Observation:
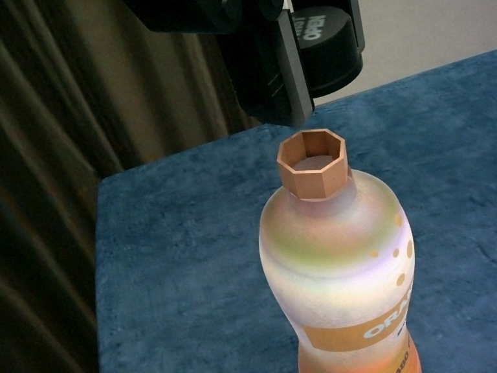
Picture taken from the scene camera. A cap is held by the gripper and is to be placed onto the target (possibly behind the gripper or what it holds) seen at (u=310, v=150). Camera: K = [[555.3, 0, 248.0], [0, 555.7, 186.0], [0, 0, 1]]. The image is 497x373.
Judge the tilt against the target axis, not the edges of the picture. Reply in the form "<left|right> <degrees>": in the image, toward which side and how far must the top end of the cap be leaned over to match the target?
right 5
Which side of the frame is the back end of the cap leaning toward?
Left
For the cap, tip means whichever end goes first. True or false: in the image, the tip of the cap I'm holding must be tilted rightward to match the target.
False
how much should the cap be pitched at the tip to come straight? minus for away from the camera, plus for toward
-4°
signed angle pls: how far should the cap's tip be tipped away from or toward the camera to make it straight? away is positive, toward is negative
+4°
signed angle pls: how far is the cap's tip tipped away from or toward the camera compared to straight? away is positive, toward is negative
-4°
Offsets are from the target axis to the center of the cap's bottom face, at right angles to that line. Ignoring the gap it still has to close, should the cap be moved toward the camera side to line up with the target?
No
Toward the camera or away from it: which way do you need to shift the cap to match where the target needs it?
Away
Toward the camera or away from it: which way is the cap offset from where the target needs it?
Toward
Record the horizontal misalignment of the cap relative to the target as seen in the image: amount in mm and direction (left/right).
6.0 mm right
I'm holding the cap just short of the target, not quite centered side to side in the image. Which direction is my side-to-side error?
Rightward.
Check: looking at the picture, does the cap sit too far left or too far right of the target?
Too far right
